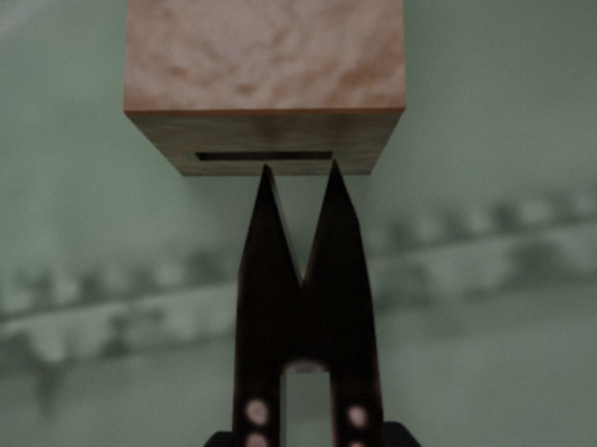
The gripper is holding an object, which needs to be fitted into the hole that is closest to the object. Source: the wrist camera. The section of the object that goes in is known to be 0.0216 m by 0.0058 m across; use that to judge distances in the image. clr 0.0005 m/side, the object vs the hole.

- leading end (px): (302, 161)
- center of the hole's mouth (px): (264, 156)
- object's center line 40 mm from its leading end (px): (306, 418)
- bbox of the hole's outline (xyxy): [193, 151, 333, 160]
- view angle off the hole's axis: 78.1°
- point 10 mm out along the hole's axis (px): (264, 215)
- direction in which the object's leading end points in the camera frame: [-0.01, -0.99, 0.15]
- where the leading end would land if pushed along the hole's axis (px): (302, 152)
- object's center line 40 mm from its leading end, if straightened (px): (304, 419)

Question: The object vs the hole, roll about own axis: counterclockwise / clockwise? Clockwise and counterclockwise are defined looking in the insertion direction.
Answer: counterclockwise

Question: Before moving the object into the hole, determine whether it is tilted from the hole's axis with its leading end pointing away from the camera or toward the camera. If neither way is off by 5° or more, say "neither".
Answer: neither

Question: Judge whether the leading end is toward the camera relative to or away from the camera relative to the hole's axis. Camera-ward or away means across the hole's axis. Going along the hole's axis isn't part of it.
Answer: toward

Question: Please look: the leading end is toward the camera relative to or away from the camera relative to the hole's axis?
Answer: toward

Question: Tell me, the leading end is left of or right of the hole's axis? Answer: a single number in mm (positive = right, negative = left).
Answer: 6.2

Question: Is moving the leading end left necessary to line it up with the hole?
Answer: yes
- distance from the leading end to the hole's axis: 6.8 mm
